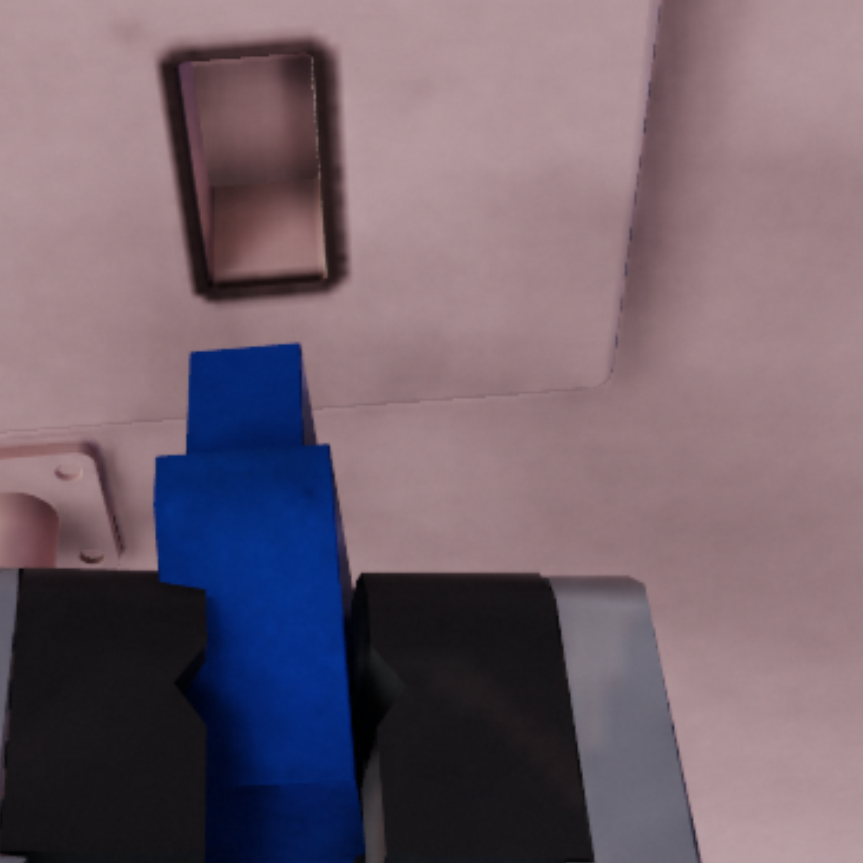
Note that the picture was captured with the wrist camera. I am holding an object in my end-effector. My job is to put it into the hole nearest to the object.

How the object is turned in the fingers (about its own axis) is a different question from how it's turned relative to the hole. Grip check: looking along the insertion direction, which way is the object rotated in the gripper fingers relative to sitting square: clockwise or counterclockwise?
Counterclockwise
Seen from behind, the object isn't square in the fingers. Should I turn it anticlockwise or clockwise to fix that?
clockwise
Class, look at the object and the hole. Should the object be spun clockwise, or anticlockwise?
clockwise
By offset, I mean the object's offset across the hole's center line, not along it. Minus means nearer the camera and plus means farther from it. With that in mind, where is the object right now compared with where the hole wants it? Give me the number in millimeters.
+3 mm
